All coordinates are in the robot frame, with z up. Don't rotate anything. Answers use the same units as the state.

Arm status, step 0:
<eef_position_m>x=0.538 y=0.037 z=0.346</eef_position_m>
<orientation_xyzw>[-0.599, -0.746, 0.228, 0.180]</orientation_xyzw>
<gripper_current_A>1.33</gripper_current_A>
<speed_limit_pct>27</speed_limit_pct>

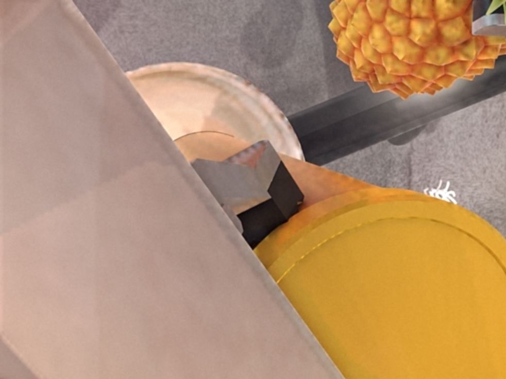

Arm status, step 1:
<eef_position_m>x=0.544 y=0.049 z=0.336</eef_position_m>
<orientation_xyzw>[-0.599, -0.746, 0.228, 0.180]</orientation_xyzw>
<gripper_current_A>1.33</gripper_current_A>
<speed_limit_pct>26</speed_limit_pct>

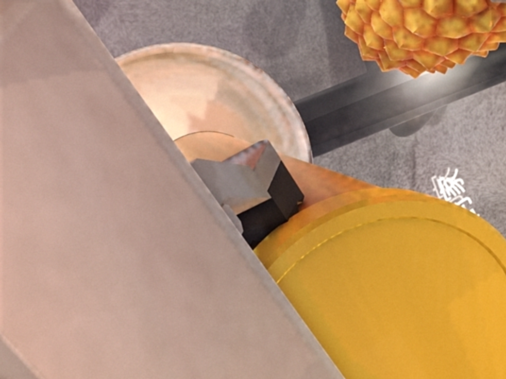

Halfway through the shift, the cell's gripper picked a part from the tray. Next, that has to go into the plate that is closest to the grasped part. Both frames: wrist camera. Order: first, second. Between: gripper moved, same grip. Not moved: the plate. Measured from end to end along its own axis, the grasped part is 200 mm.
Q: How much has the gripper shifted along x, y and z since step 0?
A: x=0.006 y=0.012 z=-0.010
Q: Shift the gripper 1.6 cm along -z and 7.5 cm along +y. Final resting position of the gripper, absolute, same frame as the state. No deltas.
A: x=0.544 y=0.124 z=0.320
